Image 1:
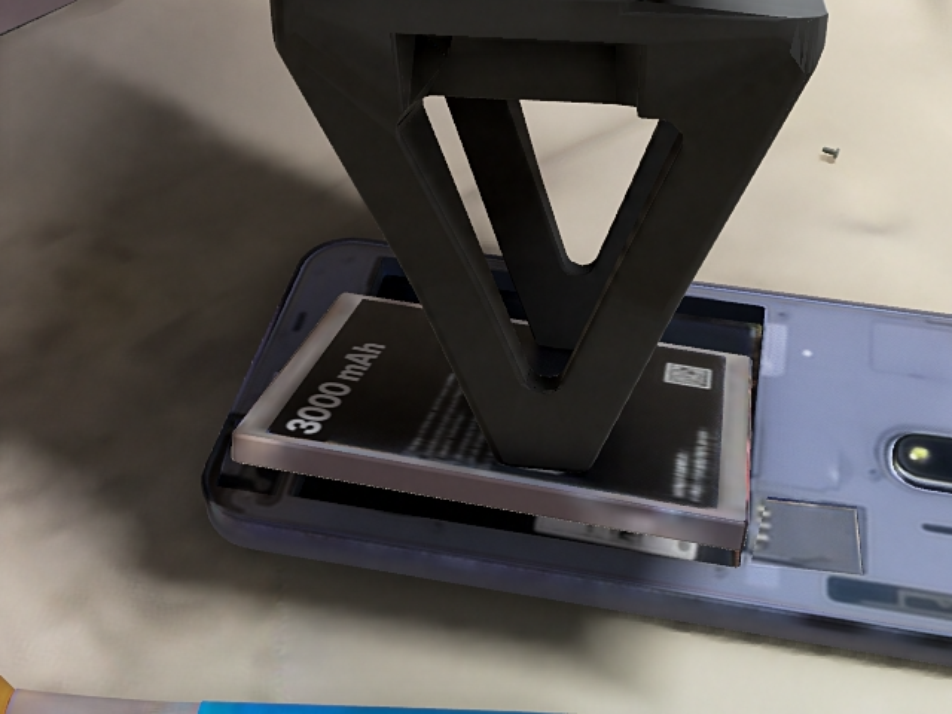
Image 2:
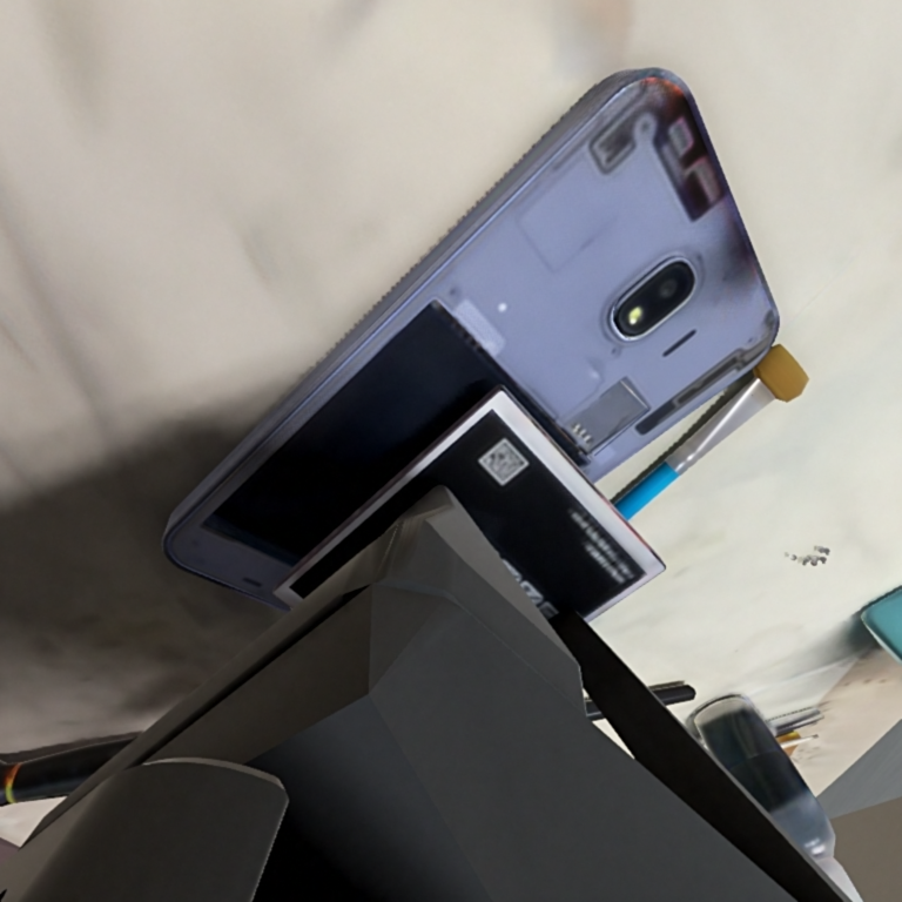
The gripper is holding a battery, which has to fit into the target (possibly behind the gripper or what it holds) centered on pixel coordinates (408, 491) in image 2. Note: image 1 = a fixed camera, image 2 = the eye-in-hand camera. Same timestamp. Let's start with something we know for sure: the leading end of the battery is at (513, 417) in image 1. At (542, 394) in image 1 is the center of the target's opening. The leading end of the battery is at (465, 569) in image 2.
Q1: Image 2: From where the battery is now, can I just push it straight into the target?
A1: No. Tilt the battery's rear end 10° right and 19° farther from the camera, pivoting on its leading end. Move the battery 9 mm left and 18 mm closer to the camera. Then push it straight in.
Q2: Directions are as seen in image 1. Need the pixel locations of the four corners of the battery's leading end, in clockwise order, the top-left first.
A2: (339, 314), (747, 380), (743, 553), (229, 462)
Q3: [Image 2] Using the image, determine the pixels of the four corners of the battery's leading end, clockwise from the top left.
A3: (276, 581), (500, 381), (661, 557), (438, 712)
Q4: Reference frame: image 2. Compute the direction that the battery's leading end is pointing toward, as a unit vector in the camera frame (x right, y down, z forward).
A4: [0.02, -0.34, 0.94]
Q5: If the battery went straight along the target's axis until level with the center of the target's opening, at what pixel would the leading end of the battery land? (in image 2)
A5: (453, 528)
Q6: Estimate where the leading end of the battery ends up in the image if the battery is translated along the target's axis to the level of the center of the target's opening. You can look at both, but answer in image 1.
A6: (512, 474)
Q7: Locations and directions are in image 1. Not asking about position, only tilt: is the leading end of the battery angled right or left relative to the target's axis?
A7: Left
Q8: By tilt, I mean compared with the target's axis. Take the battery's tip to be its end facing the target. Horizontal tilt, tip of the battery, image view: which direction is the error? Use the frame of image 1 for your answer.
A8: Left
